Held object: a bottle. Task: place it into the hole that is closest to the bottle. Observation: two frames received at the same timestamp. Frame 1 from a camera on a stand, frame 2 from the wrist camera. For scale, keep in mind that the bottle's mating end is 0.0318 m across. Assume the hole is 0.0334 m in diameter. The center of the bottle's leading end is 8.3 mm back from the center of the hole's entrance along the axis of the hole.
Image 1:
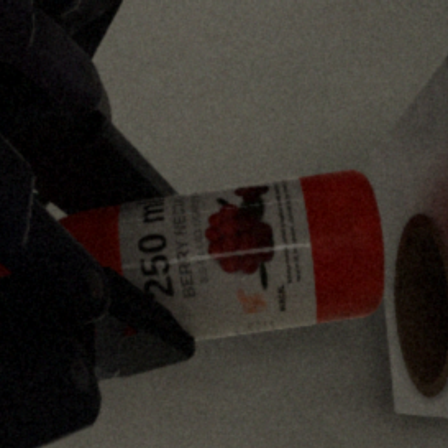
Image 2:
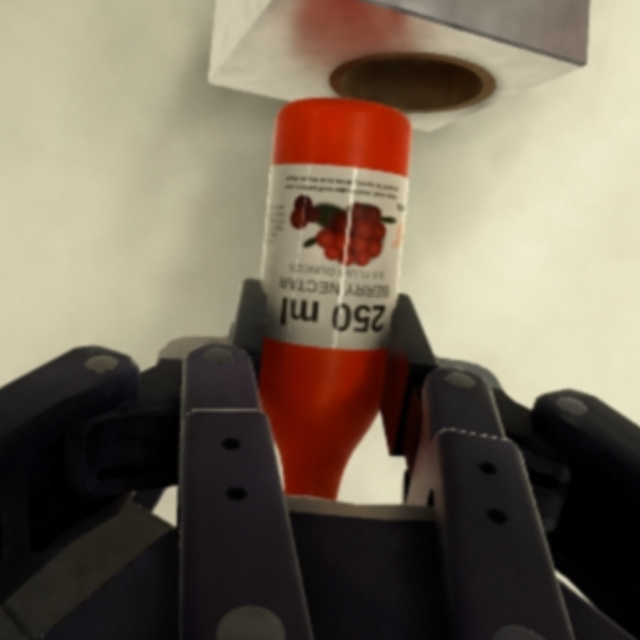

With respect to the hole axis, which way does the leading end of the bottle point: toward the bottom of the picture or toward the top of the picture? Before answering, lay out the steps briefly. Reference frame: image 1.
Leading end at [372, 242]
50 mm back along its center line: [148, 274]
If it were straight, that would be at [145, 262]
The difference has a component of 11.5 px toward the bottom of the picture
At about 4.63 px/mm, that's 11.5 / 4.63 = 2.5 mm
Its tail end leans asin(2.5 / 50) = 3° that way, so its leading end points toward the top of the picture
So: Up

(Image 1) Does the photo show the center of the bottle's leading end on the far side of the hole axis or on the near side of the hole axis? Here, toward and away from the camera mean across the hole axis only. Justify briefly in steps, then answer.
Image 1: leading end at [372, 242], hole at [421, 306]
Image 2: leading end at [344, 110], hole at [410, 86]
Let g be the gap along the axis, d the offset away from image 1's camera, and s the offset downward in image 1
s ≈ -14.8 mm
In image 1 it looks 9.3 mm out along the axis: 0.95 g + 0.31 d + 0.01 s = 9.3
In image 2 it looks -14.8 mm across the axis (right is positive): -0.61 d + 0.79 s = -14.8
Solving: g = 8.3 mm, d = 5.1 mm
So: Far side

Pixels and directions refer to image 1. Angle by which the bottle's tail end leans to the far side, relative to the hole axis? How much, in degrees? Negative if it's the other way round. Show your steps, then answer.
If it were straight, the bottle would be seen about 75° from end-on
It's seen about 80° from end-on
Its tail end leans 80 - 75 = 5° to the far side, so its leading end points to the near side
So: 5
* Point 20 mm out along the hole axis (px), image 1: [329, 315]
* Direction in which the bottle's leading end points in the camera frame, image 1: [0.99, -0.13, -0.07]
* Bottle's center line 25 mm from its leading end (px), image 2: [335, 218]
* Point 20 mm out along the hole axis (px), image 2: [405, 168]
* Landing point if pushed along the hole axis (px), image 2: [347, 76]
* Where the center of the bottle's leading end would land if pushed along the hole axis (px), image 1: [410, 238]
